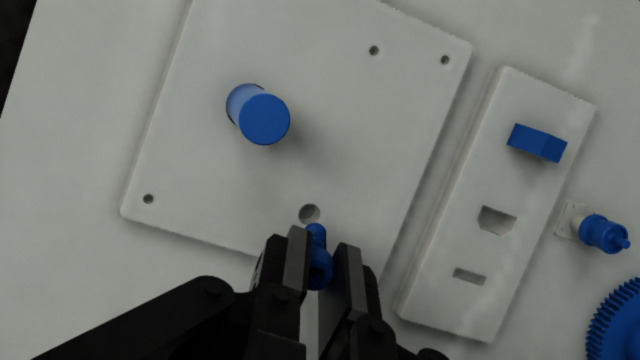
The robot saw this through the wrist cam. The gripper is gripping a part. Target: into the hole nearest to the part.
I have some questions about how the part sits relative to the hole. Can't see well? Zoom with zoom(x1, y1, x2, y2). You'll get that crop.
zoom(260, 190, 370, 300)
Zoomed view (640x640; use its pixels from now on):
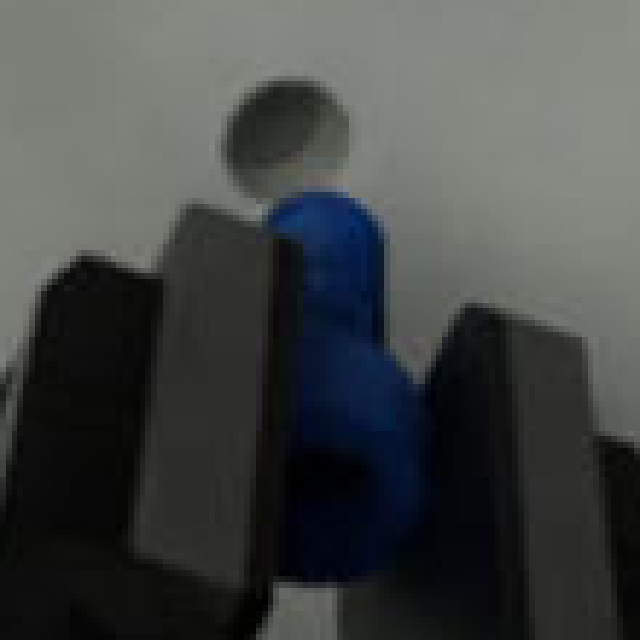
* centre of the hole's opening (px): (288, 143)
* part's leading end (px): (321, 242)
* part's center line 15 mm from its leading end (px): (319, 371)
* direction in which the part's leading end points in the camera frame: [0.00, -0.44, 0.90]
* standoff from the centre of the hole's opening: 16.7 mm
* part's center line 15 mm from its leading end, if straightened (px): (377, 318)
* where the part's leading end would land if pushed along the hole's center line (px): (267, 169)
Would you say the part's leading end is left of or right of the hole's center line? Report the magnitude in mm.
1.5 mm left
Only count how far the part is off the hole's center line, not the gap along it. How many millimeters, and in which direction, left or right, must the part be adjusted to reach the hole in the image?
1.5 mm, right
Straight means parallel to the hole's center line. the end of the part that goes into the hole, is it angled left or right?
right
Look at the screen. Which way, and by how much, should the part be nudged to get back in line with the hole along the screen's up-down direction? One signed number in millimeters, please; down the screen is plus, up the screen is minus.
-1.7 mm
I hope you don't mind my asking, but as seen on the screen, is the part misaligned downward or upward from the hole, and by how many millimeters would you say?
Downward, 1.7 mm
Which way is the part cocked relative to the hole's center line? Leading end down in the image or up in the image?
up
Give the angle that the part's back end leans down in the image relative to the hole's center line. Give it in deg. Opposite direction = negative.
13
